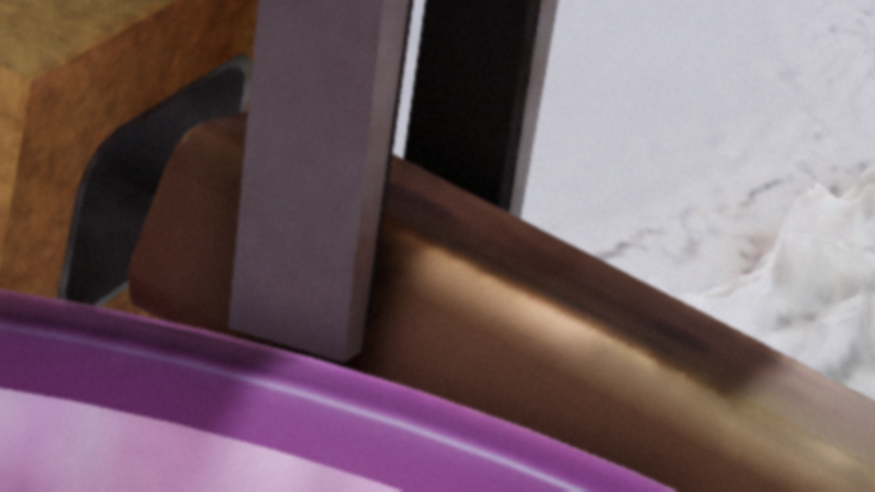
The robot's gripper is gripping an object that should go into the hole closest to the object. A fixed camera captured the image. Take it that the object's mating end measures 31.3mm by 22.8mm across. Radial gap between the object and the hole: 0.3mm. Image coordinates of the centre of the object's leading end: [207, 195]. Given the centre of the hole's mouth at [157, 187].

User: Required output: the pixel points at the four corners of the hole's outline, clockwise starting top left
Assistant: [91, 151], [252, 52], [215, 218], [58, 329]
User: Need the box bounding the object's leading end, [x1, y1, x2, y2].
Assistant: [119, 97, 289, 297]
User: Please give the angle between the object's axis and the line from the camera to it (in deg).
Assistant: 68.5°
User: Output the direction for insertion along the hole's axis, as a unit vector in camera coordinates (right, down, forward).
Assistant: [-0.84, -0.41, 0.36]
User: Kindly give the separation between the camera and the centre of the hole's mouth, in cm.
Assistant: 27.4 cm
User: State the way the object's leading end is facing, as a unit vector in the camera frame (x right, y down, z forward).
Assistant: [-0.84, -0.42, 0.34]
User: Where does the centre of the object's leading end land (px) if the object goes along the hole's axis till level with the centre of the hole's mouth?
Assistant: [170, 176]
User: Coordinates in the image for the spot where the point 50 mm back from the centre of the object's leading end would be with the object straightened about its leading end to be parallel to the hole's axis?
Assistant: [595, 397]
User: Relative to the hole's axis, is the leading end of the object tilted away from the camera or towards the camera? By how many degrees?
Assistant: Towards, 1.0°
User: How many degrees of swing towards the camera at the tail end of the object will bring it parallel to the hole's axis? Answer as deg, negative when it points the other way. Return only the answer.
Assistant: +1.0
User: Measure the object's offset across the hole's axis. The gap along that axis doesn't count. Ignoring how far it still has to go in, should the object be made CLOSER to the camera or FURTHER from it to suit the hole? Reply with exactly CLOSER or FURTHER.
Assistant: CLOSER
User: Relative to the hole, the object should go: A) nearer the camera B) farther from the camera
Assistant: A
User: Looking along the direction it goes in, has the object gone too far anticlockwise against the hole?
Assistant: No
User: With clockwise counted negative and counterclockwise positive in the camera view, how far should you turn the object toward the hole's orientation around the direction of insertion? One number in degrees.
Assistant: +17.3°
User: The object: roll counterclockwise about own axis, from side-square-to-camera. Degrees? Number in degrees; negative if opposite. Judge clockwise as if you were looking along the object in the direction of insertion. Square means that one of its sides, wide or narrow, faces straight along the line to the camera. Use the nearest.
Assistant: +18.5
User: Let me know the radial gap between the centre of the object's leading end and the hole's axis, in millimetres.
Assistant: 2.5 mm
